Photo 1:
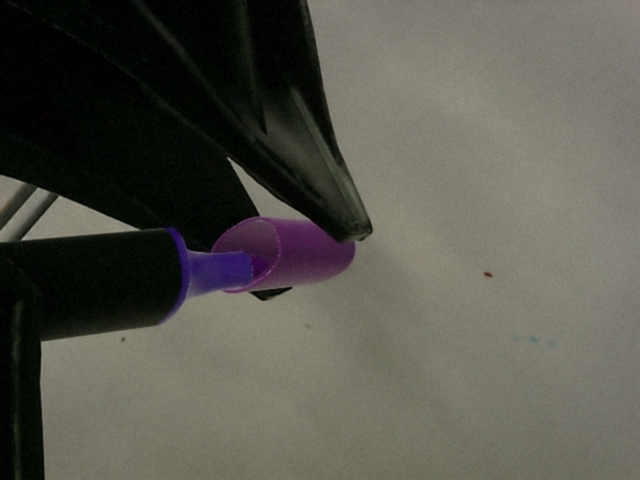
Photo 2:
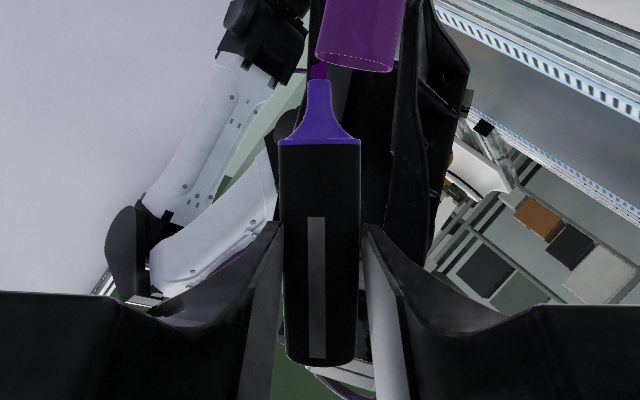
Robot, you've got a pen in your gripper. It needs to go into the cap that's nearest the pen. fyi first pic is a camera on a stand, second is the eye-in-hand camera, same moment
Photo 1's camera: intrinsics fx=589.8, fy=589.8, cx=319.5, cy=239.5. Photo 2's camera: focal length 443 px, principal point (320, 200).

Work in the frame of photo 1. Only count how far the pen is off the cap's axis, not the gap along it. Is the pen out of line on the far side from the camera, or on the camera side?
On the camera side, 12.0 mm.
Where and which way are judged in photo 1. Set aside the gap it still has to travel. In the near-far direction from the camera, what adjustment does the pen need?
Move it farther from the camera.
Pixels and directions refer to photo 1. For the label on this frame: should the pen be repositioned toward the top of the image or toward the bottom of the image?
Top
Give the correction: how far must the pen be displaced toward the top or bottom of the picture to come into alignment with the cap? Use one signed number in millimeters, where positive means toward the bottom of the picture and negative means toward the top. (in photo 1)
-2.7 mm
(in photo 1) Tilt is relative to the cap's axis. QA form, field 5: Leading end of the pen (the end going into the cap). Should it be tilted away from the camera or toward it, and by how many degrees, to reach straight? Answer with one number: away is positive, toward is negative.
12°
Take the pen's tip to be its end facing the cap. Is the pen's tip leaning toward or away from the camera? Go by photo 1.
It's leaning toward the camera.
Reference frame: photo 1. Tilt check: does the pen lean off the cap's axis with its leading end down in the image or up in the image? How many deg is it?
3° up
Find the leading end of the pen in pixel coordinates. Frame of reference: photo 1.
(268, 266)
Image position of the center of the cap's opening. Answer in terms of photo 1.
(242, 256)
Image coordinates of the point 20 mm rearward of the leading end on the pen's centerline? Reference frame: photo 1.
(188, 275)
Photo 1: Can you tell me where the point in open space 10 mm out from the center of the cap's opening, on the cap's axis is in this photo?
(211, 256)
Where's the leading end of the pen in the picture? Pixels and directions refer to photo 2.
(319, 61)
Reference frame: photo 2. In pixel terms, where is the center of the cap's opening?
(353, 62)
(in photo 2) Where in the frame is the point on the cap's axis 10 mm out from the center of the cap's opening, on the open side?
(347, 91)
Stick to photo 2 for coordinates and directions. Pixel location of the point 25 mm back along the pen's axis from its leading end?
(319, 137)
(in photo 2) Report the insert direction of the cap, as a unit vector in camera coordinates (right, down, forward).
[0.20, -0.98, -0.08]
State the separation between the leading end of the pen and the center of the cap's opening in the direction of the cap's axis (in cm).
0.30
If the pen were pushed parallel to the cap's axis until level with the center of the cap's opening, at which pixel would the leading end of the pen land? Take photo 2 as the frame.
(321, 52)
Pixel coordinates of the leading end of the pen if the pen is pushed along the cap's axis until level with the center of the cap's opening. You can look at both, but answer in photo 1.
(278, 265)
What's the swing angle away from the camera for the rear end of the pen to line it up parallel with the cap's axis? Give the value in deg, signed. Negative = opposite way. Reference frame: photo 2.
+1
